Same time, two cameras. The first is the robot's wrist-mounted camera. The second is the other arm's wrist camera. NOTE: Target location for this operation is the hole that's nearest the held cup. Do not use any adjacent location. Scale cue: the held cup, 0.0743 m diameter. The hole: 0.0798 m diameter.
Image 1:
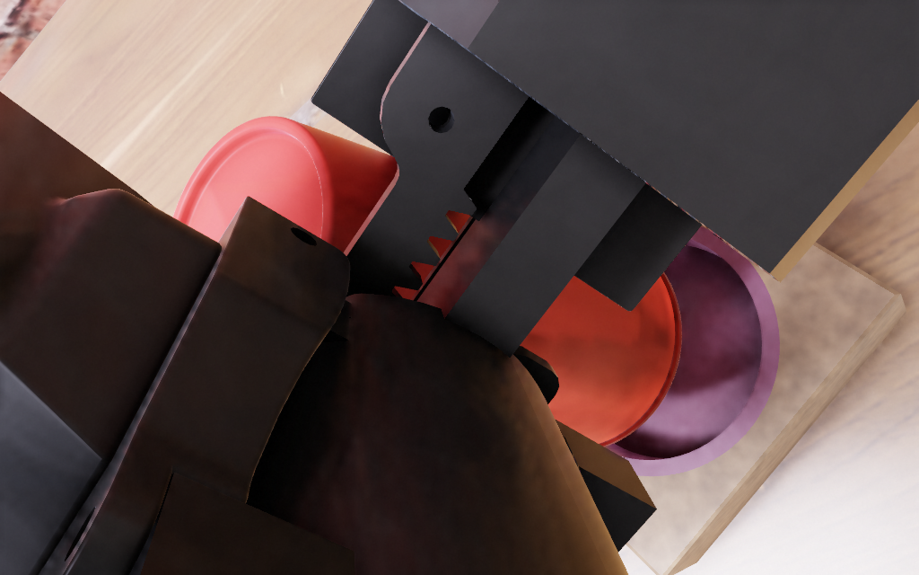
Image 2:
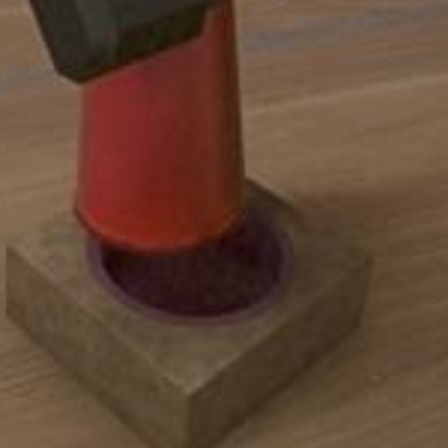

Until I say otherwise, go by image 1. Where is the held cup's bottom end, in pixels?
(574, 337)

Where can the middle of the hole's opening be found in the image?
(641, 343)

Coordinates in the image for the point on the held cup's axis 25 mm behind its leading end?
(536, 326)

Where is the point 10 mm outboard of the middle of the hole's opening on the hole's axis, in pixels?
(631, 340)

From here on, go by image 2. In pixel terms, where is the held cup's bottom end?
(160, 200)

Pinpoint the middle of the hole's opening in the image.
(191, 249)

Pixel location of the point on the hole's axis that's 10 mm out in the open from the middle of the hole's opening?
(193, 231)

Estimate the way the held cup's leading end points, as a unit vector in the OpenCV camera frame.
[0.01, 0.93, 0.37]

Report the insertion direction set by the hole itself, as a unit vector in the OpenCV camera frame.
[-0.06, 0.91, 0.41]

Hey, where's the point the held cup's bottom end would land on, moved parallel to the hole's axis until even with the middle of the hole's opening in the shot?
(157, 245)

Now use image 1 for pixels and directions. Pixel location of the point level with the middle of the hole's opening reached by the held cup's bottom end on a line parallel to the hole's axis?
(601, 344)

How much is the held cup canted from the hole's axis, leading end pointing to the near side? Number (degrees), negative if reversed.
5

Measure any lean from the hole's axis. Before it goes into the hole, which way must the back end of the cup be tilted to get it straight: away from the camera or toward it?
The back end must be tilted 5° toward the camera.

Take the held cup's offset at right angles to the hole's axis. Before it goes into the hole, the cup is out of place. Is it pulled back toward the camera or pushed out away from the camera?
Pushed out

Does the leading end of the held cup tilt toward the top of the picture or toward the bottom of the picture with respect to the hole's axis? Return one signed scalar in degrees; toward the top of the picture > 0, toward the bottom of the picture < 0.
-1

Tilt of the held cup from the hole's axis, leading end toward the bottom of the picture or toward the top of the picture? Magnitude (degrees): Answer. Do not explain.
1° down
